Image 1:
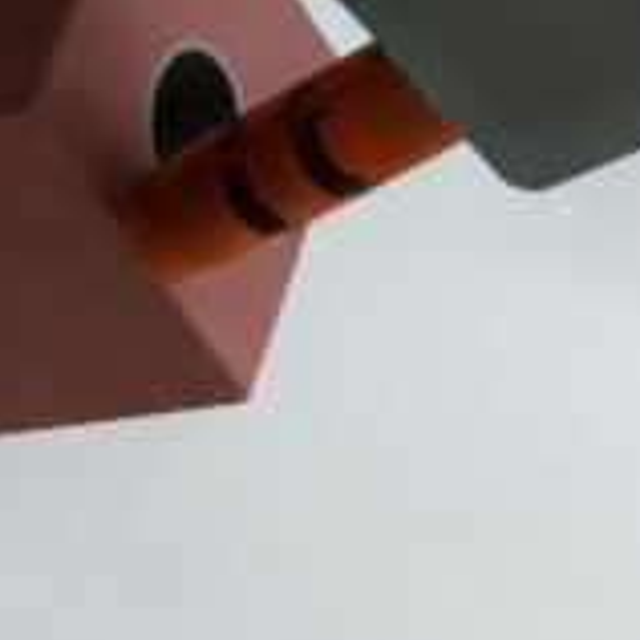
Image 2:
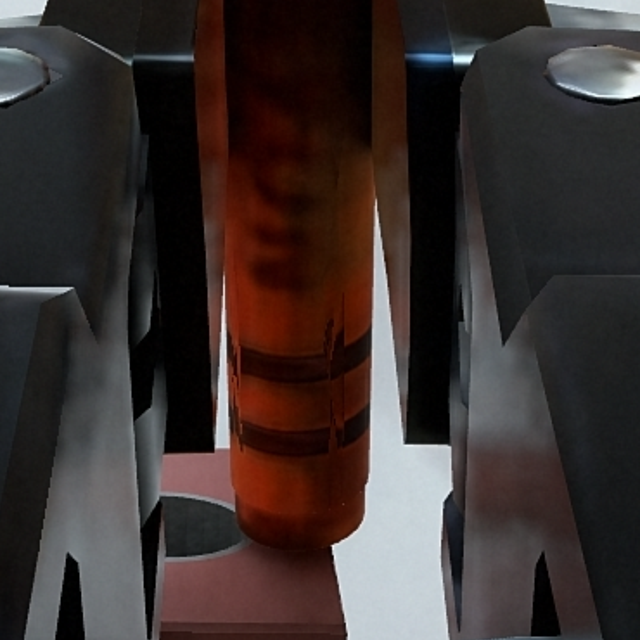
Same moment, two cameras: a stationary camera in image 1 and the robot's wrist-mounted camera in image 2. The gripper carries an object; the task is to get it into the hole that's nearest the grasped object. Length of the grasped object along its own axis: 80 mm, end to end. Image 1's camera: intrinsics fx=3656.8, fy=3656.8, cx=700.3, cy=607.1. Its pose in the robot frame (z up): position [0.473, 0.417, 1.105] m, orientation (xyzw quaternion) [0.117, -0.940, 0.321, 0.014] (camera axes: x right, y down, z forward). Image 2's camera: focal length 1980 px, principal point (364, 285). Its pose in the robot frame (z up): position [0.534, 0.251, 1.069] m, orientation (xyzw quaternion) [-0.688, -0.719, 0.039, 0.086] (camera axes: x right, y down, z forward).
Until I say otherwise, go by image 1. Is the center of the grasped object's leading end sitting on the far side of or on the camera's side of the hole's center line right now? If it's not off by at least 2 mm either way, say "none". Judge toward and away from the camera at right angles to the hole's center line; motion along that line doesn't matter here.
Camera's side

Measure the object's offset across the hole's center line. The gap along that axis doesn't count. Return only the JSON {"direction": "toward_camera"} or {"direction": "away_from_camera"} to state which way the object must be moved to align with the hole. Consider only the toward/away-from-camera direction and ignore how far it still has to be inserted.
{"direction": "away_from_camera"}

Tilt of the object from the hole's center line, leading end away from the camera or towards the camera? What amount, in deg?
7.9° away

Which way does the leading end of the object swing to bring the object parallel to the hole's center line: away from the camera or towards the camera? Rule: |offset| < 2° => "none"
Towards
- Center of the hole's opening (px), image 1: (196, 130)
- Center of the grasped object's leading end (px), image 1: (165, 229)
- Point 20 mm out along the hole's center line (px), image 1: (449, 87)
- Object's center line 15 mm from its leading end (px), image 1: (322, 142)
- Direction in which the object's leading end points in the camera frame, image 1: [-0.76, 0.32, 0.56]
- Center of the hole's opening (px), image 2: (163, 525)
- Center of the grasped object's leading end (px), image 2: (300, 519)
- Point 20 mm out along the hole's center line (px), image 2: (173, 267)
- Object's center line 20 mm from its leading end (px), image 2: (298, 299)
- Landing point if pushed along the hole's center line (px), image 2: (299, 531)
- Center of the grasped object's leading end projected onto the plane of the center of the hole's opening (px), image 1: (152, 231)
